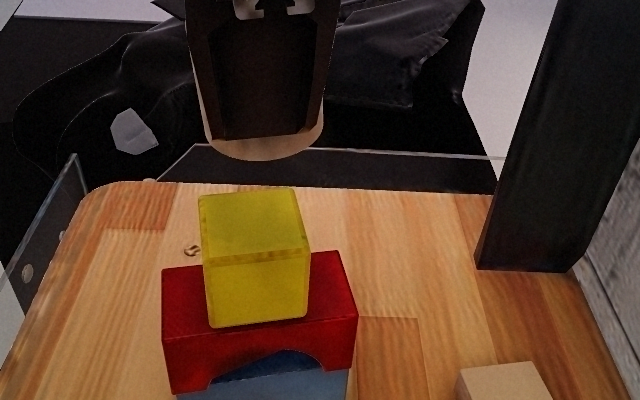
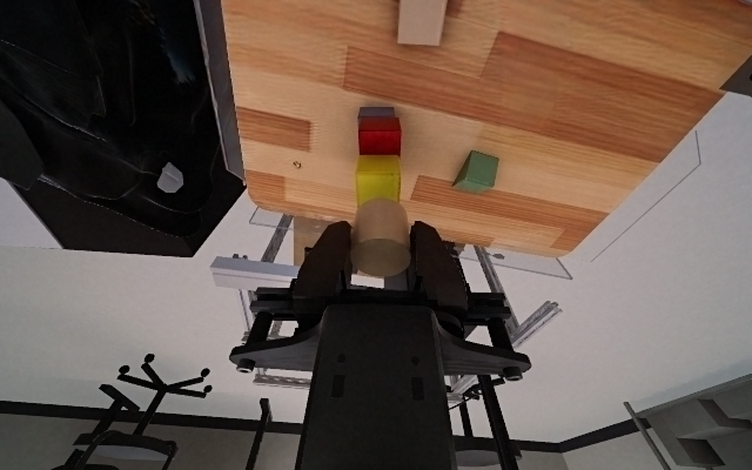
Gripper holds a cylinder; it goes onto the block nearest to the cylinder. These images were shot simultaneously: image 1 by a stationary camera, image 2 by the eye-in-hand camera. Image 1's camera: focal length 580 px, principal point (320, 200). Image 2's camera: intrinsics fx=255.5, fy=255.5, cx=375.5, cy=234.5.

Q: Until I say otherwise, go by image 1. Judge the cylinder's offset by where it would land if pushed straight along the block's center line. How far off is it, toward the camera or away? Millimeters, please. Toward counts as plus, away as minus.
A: +2 mm
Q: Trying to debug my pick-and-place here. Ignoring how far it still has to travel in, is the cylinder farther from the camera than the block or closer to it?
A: Closer
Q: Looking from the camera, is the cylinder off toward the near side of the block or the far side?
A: Near side
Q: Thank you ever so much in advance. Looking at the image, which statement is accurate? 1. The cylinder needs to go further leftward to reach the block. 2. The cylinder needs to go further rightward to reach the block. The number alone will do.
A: 1
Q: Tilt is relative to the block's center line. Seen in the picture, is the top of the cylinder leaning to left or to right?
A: left
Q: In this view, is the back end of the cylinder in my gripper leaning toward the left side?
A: Yes
